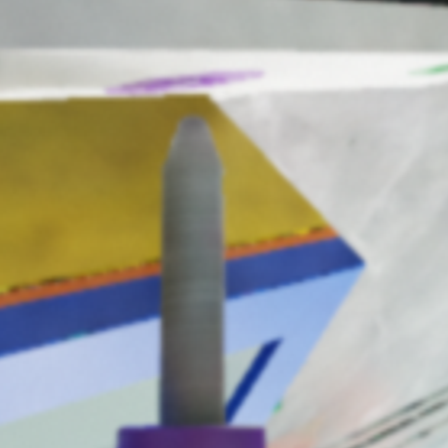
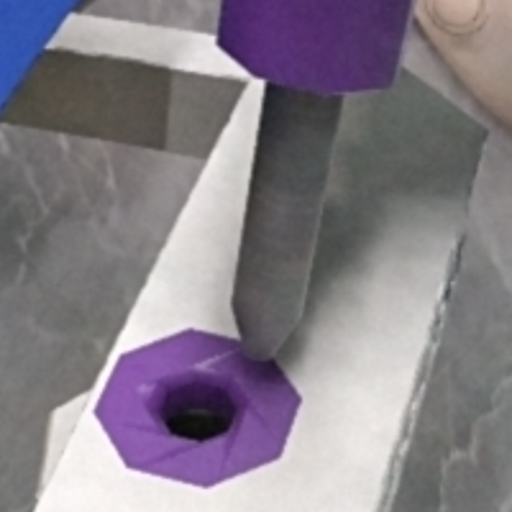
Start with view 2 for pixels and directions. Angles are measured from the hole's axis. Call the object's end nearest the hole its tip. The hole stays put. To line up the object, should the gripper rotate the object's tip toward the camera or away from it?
Rotate the tip 11° away from the camera.

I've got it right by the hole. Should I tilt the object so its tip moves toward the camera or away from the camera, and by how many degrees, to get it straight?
Tip away from the camera, 11°

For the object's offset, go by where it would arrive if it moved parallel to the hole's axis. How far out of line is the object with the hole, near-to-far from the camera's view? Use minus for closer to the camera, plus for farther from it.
+2.4 mm

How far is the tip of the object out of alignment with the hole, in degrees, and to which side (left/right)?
6 degrees, left

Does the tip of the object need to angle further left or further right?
Further right

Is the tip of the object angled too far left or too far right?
Too far left

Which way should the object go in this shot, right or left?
It should go left.
